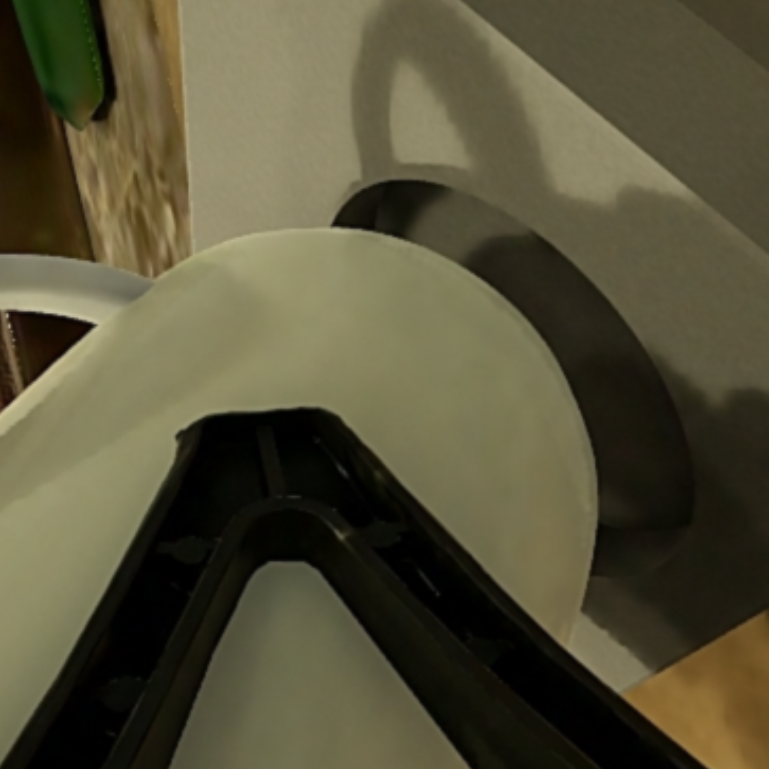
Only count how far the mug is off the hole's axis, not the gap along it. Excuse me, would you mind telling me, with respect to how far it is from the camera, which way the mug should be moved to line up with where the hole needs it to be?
Nearer the camera

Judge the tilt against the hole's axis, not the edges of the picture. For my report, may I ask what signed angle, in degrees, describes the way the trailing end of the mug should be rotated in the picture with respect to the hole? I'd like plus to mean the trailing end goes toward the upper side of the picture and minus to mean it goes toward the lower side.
+13.9°

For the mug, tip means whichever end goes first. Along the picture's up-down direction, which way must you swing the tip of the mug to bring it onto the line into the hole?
Downward

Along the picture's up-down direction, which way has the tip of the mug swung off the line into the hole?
Upward

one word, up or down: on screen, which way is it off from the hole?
up

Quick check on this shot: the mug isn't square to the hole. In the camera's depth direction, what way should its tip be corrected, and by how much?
Toward the camera, 18.9°

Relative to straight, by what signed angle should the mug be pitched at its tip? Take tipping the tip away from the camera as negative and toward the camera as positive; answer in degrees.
+18.9°
